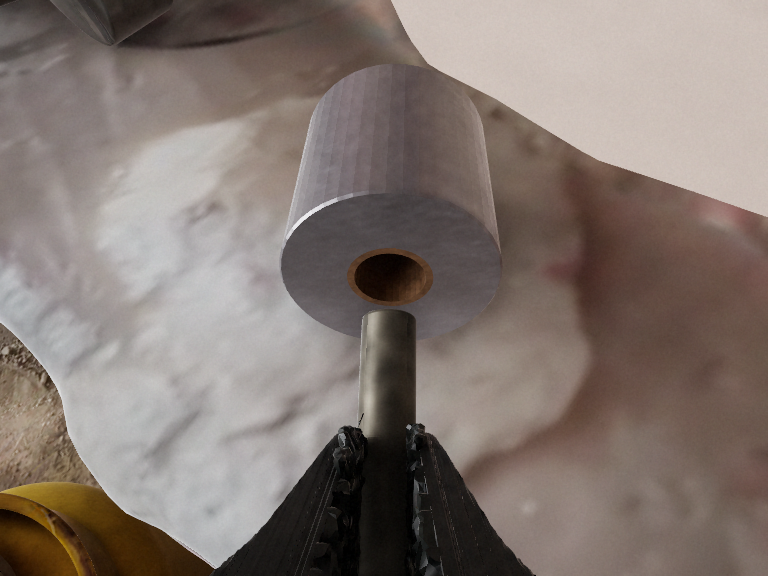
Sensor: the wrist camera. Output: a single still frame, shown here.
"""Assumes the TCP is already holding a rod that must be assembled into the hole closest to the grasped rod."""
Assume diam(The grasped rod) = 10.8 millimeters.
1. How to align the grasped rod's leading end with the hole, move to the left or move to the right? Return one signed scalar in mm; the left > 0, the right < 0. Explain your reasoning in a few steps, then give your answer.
Leading end at (389, 317), hole at (390, 278)
Gap along the axis ≈ 10.8 mm
Pushed straight in, it lands at (390, 277)
Its miss has a component of 0.8 px to the right
Scale that way ≈ 4.68 px/mm
Offset = 0.8 / 4.68 = 0.2 mm
Final answer: 0.2

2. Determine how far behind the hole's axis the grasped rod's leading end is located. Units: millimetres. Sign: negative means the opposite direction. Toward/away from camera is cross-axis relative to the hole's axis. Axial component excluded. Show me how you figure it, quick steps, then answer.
Leading end at (389, 317), hole at (390, 278)
Gap along the axis ≈ 10.8 mm
Pushed straight in, it lands at (390, 277)
Its miss has a component of 1.2 px toward the viewer
Scale that way ≈ 3.13 px/mm
Offset = 1.2 / 3.13 = 0.4 mm
Final answer: -0.4

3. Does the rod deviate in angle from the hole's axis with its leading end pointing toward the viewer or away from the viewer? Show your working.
If it were straight, the rod would be seen about 52° from end-on
It's seen about 69° from end-on
Its back end leans 69 - 52 = 17° away from the viewer, so its leading end points toward the viewer
Final answer: toward

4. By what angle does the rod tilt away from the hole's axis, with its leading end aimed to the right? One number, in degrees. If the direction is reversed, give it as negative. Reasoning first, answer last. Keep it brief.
Leading end at (389, 317)
30 mm back along its center line: (385, 474)
If it were straight, that would be at (383, 461)
The difference has a component of 2.1 px to the right
At about 5.83 px/mm, that's 2.1 / 5.83 = 0.4 mm
Its back end leans asin(0.4 / 30) = 1° that way, so its leading end points to the left
Final answer: -1
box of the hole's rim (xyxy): [354, 253, 425, 301]
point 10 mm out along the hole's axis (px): (388, 315)
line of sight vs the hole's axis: 48°
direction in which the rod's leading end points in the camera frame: [0.03, -0.91, 0.41]
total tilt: 17°
